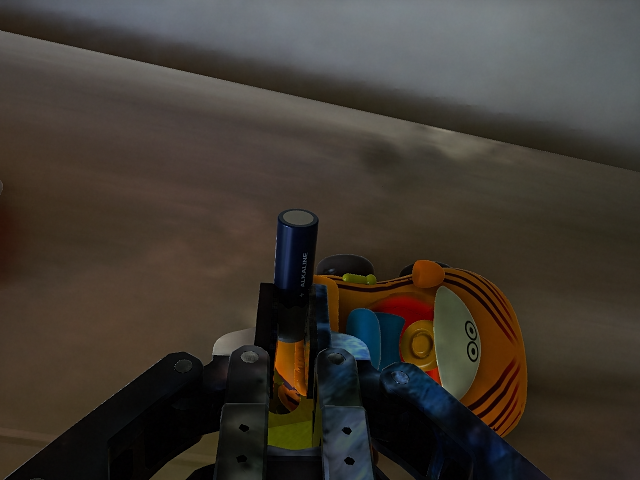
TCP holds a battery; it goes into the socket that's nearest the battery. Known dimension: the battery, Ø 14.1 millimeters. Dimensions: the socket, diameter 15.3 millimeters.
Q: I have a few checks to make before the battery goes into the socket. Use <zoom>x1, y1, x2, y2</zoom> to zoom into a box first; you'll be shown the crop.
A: <zoom>100, 160, 400, 460</zoom>
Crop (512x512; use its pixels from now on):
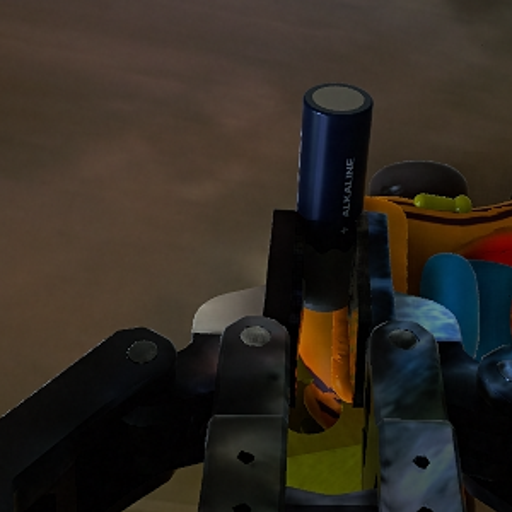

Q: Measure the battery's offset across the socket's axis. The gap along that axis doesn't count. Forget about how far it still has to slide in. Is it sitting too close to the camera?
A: No

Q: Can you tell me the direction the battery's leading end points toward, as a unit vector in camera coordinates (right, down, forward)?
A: [-0.09, 0.86, 0.50]

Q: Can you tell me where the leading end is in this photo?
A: [322, 296]

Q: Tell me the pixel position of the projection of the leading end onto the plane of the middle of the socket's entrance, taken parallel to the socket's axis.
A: [319, 370]

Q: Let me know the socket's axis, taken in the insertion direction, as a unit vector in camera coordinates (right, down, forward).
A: [-0.07, 0.79, 0.61]

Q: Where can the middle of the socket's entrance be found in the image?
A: [309, 406]

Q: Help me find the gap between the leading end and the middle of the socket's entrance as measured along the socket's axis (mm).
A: 25.8

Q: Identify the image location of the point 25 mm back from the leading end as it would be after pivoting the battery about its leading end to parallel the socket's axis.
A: [327, 214]

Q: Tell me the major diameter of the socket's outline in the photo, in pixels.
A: 66

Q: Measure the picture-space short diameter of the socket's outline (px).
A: 55

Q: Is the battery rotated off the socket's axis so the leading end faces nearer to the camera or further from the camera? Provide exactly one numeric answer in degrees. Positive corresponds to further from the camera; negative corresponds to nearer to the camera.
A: -8

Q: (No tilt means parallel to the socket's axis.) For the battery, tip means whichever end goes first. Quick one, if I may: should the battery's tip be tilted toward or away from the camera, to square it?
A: Away

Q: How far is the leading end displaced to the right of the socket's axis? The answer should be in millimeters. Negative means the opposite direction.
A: 2.0

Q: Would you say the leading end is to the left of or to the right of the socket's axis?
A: Right

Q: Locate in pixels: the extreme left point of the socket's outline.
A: [275, 405]

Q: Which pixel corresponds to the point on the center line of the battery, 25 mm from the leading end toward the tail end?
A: [330, 204]

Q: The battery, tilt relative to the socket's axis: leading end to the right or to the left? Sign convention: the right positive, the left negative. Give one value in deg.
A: -1

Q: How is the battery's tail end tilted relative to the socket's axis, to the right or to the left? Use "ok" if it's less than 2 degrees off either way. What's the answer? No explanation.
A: ok
